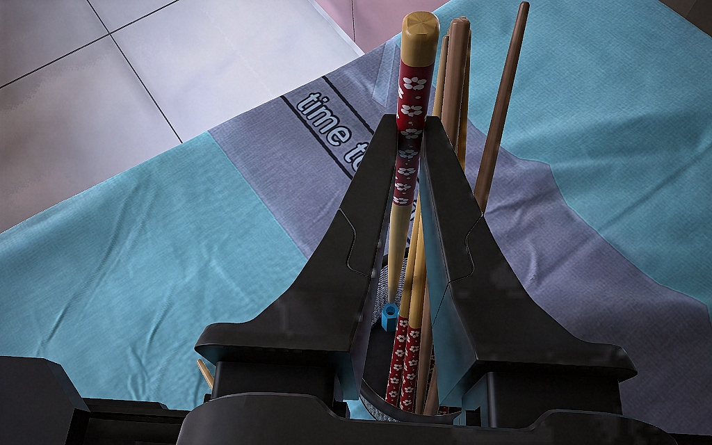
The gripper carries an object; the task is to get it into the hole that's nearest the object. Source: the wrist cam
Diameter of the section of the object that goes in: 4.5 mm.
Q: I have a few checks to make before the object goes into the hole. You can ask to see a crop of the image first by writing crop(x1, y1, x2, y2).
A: crop(330, 250, 430, 350)
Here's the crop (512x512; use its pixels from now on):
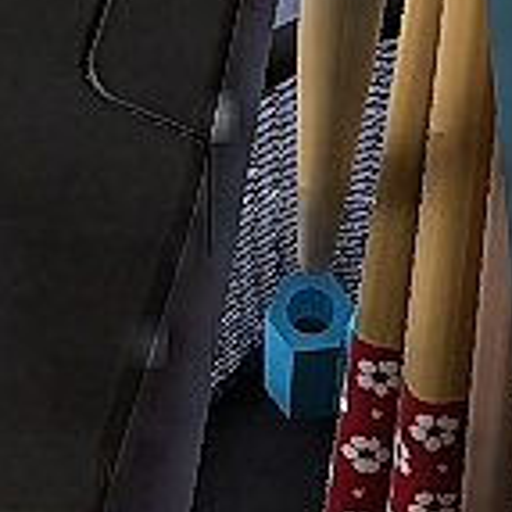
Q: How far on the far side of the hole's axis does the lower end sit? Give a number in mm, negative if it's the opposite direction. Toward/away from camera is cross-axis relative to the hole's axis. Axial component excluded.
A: 0.5
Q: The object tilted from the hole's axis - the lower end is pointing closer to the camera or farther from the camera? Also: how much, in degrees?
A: Farther, 3.8°
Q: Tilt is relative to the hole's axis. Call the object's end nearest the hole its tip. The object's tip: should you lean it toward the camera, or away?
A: toward
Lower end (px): (314, 262)
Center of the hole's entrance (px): (310, 311)
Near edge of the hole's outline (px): (309, 334)
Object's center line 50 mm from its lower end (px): (326, 145)
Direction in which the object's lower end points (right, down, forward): [0.03, 0.37, 0.93]
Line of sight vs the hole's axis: 16.3°
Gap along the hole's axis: 18.1 mm
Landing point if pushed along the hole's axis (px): (311, 306)
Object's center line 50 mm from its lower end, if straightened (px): (323, 114)
